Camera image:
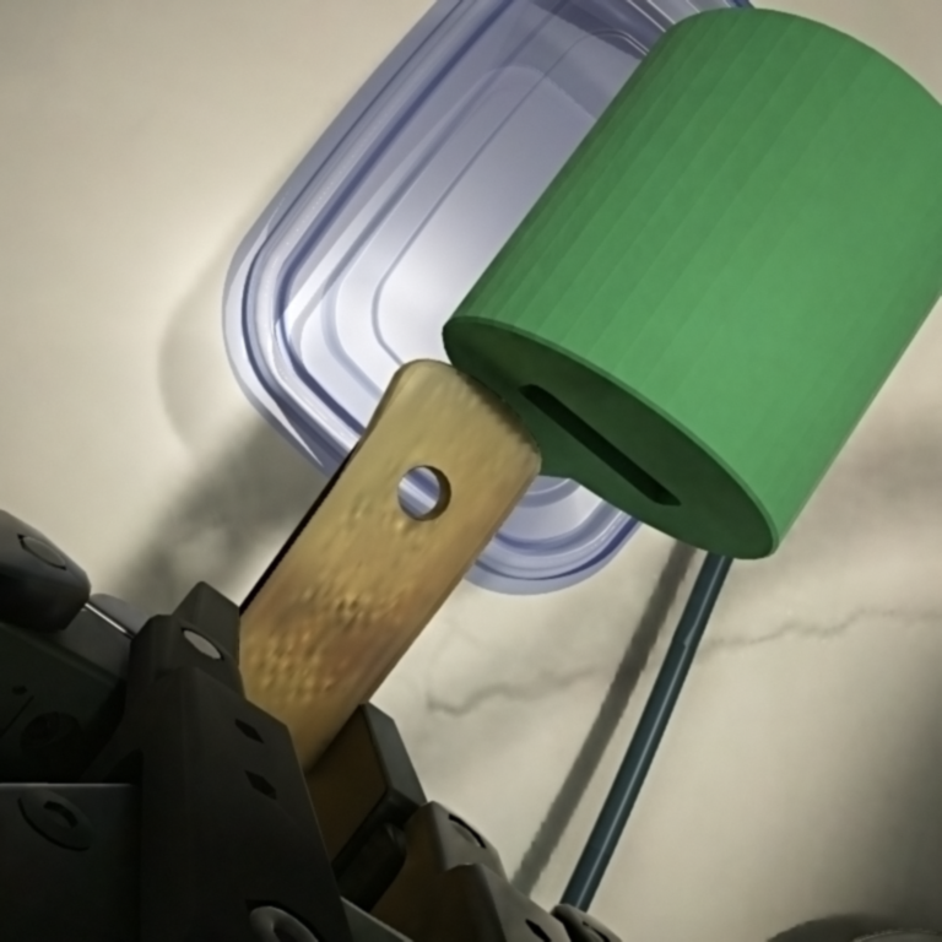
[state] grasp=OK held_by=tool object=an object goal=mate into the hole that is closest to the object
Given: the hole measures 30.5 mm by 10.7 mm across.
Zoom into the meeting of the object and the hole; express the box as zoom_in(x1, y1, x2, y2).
zoom_in(240, 150, 820, 730)
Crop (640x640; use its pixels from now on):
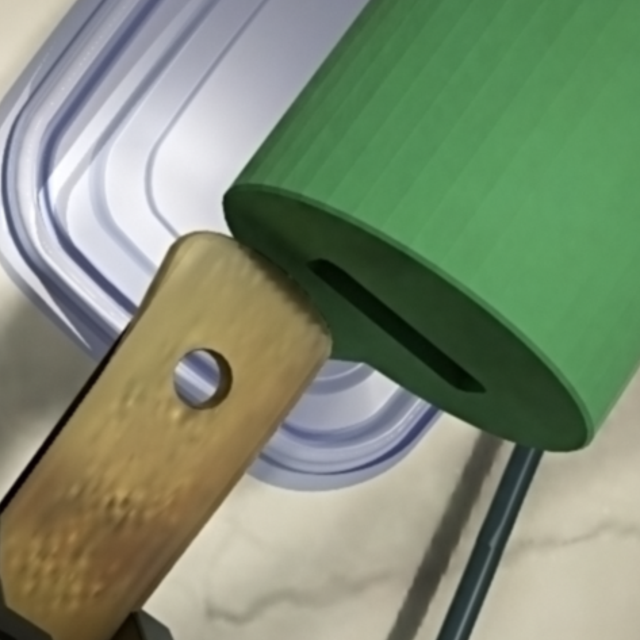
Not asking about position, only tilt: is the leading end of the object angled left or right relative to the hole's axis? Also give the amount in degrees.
right, 1 degree
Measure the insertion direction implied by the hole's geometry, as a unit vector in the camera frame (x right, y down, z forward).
[0.58, -0.80, 0.17]
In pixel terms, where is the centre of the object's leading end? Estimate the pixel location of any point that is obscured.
(276, 266)
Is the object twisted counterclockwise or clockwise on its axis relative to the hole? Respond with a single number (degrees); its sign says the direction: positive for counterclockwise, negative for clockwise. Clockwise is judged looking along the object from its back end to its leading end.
0
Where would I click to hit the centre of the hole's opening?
(396, 327)
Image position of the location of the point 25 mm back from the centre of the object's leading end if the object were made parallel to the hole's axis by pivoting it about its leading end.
(171, 410)
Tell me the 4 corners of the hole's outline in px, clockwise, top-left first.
(301, 262), (327, 256), (493, 393), (458, 391)
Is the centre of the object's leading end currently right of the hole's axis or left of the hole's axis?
left
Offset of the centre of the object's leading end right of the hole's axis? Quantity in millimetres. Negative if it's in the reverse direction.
-19
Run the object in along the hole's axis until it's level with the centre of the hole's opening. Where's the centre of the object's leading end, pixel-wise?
(286, 251)
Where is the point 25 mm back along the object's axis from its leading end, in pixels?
(170, 410)
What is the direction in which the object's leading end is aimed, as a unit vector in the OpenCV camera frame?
[0.59, -0.80, 0.13]
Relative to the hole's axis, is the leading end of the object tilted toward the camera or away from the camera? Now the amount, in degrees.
toward, 3 degrees
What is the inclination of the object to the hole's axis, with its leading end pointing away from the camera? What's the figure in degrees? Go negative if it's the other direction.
-3
